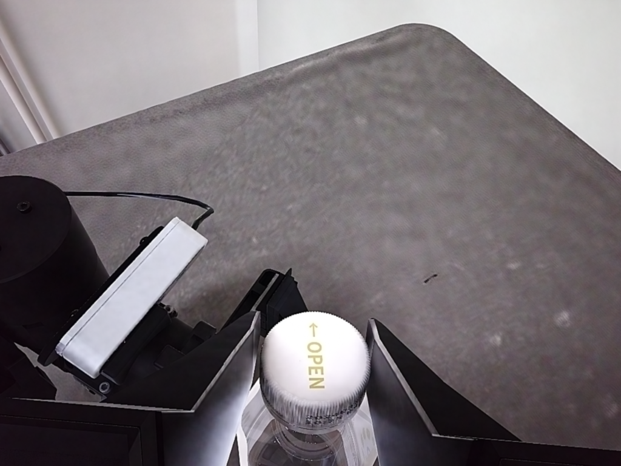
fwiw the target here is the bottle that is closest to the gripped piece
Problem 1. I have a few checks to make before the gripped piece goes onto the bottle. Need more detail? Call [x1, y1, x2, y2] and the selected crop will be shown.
[240, 286, 420, 466]
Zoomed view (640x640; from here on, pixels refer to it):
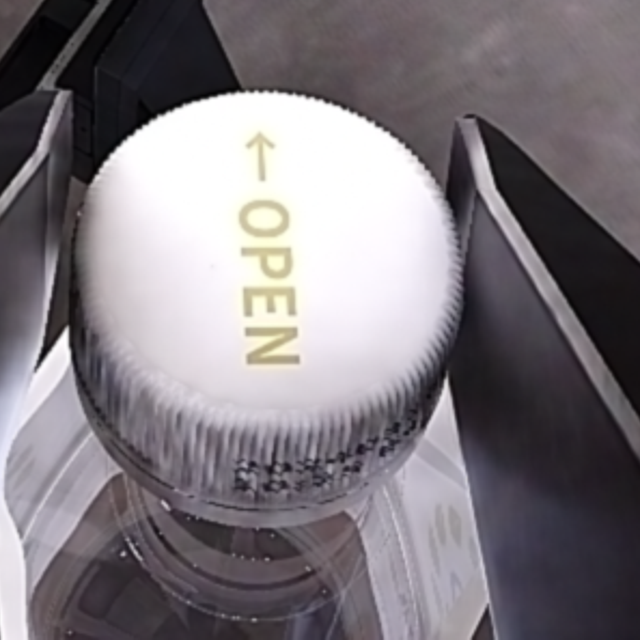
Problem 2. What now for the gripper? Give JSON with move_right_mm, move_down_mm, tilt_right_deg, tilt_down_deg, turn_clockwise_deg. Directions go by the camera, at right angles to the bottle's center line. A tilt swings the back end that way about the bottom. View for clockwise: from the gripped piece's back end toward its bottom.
{"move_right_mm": 2.5, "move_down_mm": -1.5, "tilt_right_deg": -1, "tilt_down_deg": 14, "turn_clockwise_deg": 0}
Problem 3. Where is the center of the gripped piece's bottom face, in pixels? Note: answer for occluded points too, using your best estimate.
(256, 346)
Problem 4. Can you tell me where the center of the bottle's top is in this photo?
(263, 425)
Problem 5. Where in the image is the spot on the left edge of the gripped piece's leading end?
(71, 342)
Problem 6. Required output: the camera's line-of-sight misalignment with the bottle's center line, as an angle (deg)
13.8
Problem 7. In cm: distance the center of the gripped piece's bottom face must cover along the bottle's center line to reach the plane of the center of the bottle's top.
Can't tell exactly from nearly end-on: probably 2.20 to 4.00 cm. A look from the side would help.
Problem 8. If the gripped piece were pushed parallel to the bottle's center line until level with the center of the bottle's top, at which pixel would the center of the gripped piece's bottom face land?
(238, 440)
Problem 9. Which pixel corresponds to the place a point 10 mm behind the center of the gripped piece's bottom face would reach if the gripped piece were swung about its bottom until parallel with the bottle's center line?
(263, 309)
